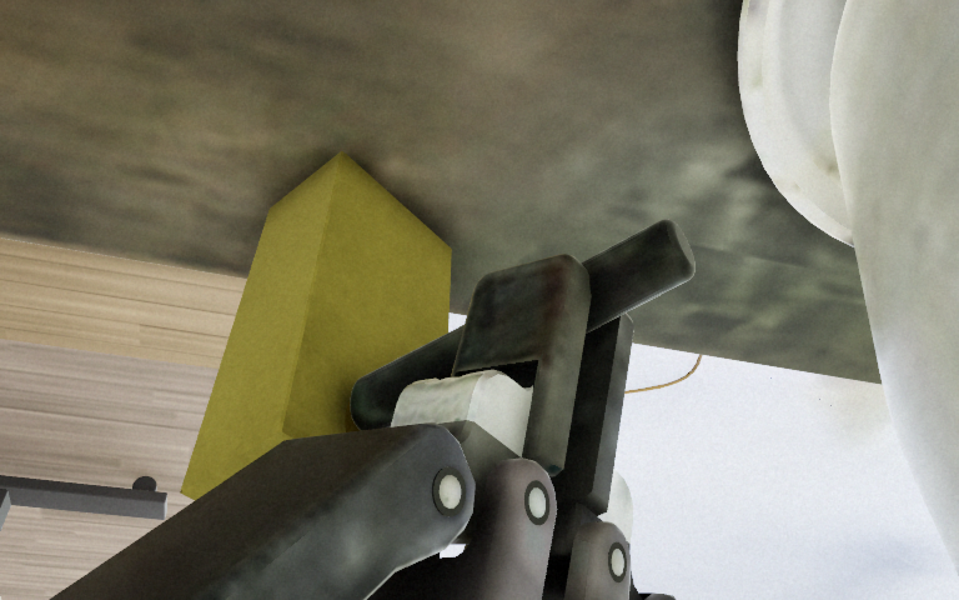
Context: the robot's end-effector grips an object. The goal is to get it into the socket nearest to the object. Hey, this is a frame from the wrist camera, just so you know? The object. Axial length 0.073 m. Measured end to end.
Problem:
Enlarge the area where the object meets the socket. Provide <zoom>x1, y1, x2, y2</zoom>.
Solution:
<zoom>310, 300, 510, 500</zoom>
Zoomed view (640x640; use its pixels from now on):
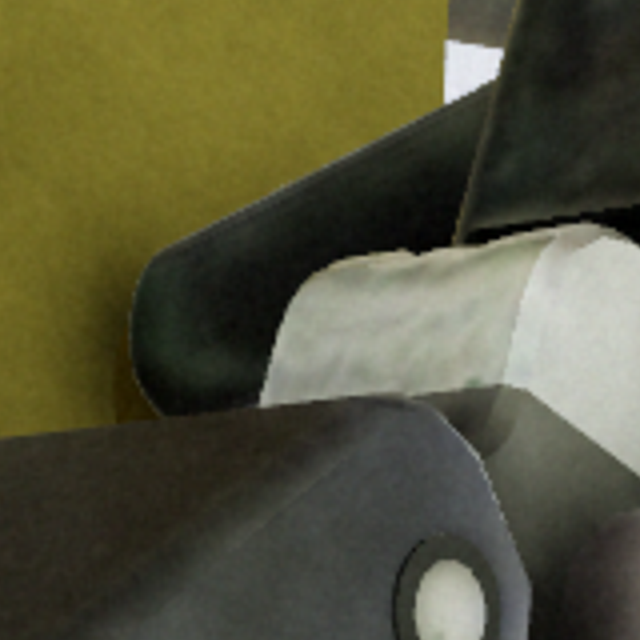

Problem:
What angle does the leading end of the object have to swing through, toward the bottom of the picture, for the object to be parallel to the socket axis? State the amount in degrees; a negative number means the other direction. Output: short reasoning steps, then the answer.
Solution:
Leading end at [170, 349]
20 mm back along its center line: [413, 226]
If it were straight, that would be at [404, 211]
The difference has a component of 17.2 px toward the bottom of the picture
At about 16.69 px/mm, that's 17.2 / 16.69 = 1.0 mm
Its back end leans asin(1.0 / 20) = 3° that way, so its leading end points toward the top of the picture
Answer: 3

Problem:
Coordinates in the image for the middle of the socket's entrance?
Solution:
[189, 412]

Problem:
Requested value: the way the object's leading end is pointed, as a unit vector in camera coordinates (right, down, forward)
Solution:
[-0.79, 0.43, 0.43]

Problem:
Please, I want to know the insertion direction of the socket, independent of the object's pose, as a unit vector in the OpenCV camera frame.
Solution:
[-0.77, 0.47, 0.44]

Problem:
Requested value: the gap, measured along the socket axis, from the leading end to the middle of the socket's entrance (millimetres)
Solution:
1.1 mm

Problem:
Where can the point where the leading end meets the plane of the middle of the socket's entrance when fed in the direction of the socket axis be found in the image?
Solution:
[158, 356]

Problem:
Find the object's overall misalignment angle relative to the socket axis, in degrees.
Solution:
3°
